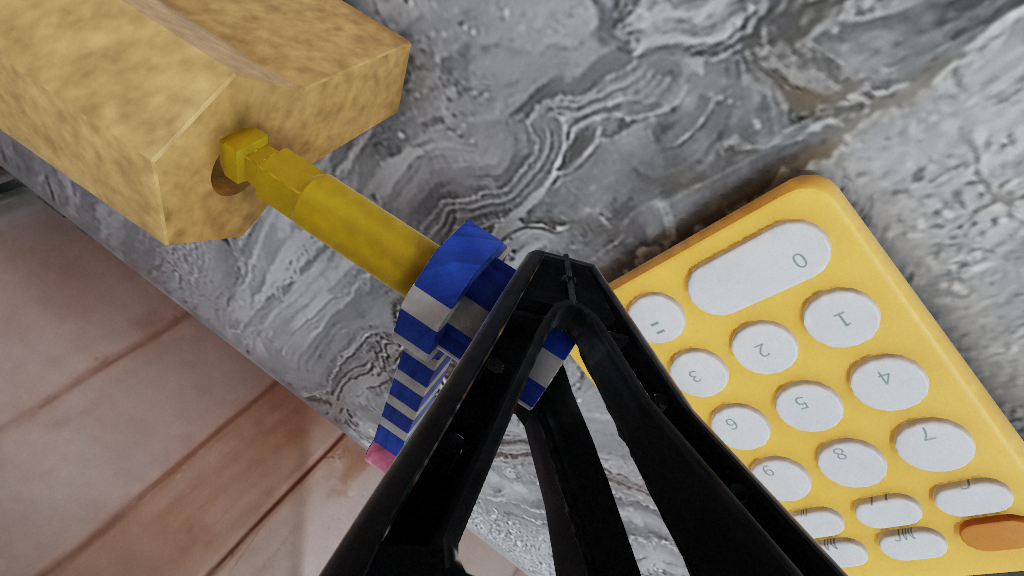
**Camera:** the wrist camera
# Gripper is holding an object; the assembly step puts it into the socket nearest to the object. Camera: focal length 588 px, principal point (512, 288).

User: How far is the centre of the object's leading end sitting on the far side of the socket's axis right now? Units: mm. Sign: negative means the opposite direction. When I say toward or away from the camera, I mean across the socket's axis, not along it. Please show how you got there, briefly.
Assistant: Leading end at (231, 145), socket at (239, 166)
Gap along the axis ≈ 0.1 mm
Pushed straight in, it lands at (230, 145)
Its miss has a component of 19.3 px toward the camera
Scale that way ≈ 3.07 px/mm
Offset = 19.3 / 3.07 = 6.3 mm
So: -6.3
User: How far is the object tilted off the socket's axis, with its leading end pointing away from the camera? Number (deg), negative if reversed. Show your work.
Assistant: If it were straight, the object would be seen about 55° from end-on
It's seen about 56° from end-on
Its rear end leans 56 - 55 = 1° away from the camera, so its leading end points toward the camera
So: -1
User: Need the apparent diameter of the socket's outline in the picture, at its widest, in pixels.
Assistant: 70 px
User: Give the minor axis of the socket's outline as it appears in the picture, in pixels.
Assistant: 43 px
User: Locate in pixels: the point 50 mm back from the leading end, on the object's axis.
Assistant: (434, 279)
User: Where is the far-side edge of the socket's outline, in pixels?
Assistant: (256, 177)
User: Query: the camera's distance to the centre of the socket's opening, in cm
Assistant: 14.0 cm
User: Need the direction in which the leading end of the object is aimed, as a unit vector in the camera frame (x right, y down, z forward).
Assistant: [-0.83, -0.54, 0.11]
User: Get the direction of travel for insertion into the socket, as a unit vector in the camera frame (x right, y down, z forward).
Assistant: [-0.83, -0.54, 0.12]
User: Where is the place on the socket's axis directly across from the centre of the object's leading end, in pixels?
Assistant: (239, 166)
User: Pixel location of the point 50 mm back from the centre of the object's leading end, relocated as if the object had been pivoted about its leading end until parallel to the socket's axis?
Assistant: (433, 279)
